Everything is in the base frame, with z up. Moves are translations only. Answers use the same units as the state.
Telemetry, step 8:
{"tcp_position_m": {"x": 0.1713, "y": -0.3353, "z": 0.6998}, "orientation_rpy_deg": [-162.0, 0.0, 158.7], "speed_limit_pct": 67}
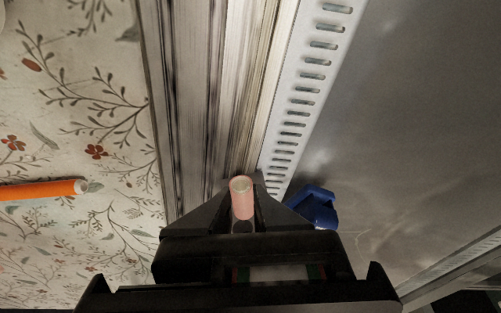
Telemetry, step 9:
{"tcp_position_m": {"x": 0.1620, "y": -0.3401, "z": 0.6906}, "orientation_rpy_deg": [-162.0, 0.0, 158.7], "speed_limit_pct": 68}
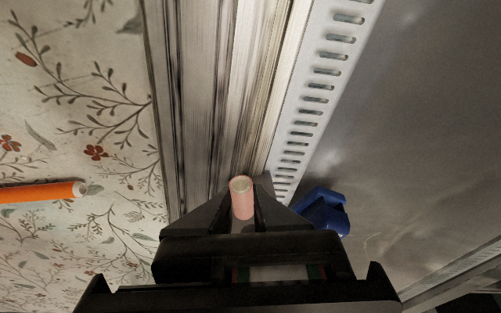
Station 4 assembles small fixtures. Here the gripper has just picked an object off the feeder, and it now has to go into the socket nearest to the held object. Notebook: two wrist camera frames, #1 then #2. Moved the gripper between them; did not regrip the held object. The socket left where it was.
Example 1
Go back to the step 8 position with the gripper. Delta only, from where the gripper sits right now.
{"x": 0.0093, "y": 0.0048, "z": 0.0092}
